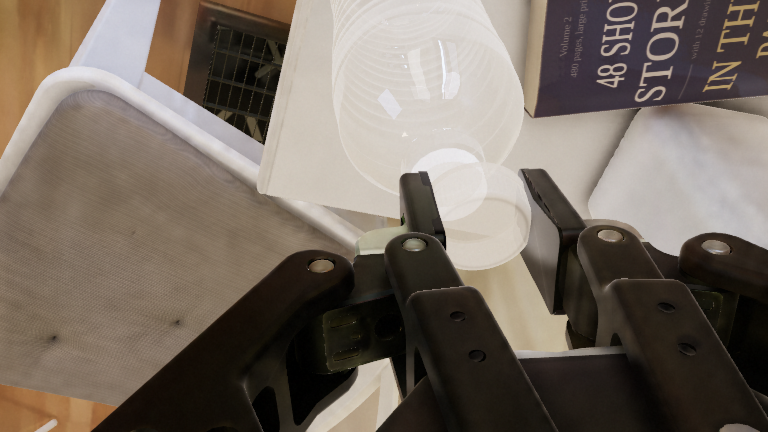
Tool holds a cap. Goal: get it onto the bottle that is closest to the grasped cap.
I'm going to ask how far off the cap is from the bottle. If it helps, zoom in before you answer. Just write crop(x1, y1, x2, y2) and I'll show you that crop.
crop(320, 20, 570, 270)
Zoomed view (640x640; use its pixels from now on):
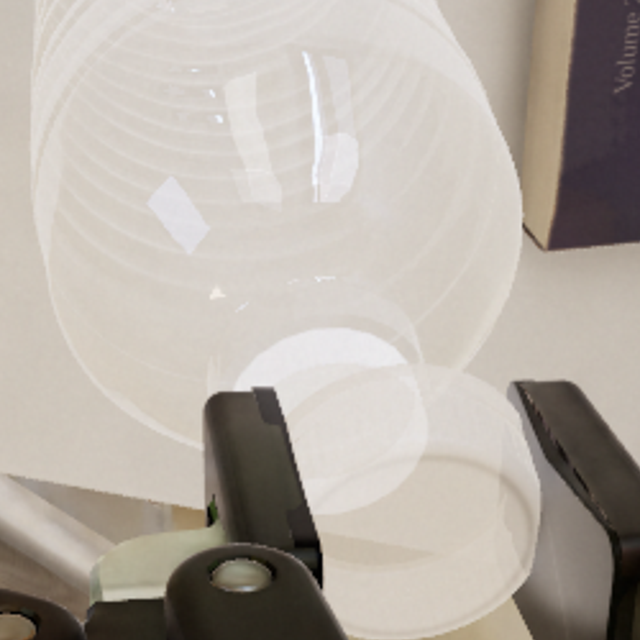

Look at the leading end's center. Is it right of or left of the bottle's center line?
Right

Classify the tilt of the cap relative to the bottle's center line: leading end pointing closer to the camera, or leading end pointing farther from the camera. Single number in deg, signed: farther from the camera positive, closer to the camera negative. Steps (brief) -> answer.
If it were straight, the cap would be seen about 41° from end-on
It's seen about 42° from end-on
Its back end leans 42 - 41 = 1° farther from the camera, so its leading end points closer to the camera
Answer: -1

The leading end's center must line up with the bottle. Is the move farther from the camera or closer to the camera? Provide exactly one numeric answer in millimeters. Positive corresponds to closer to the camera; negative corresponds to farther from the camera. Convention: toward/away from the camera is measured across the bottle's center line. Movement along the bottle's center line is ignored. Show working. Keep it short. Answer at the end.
Leading end at [392, 473], bottle at [331, 442]
Gap along the axis ≈ 15.3 mm
Pushed straight on, it lands at [366, 384]
Its miss has a component of 46.7 px closer to the camera
Scale that way ≈ 7.06 px/mm
Offset = 46.7 / 7.06 = 6.6 mm
Answer: -6.6

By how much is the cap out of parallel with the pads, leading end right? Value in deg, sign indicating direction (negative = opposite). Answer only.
0

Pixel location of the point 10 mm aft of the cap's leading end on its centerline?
[409, 539]

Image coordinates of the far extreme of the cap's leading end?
[416, 568]

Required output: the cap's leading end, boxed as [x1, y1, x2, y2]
[257, 362, 529, 573]

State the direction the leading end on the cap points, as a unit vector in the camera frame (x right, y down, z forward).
[-0.06, -0.65, 0.75]

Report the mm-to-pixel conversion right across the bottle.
9.0

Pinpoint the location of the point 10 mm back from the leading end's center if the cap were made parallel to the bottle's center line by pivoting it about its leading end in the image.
[411, 539]
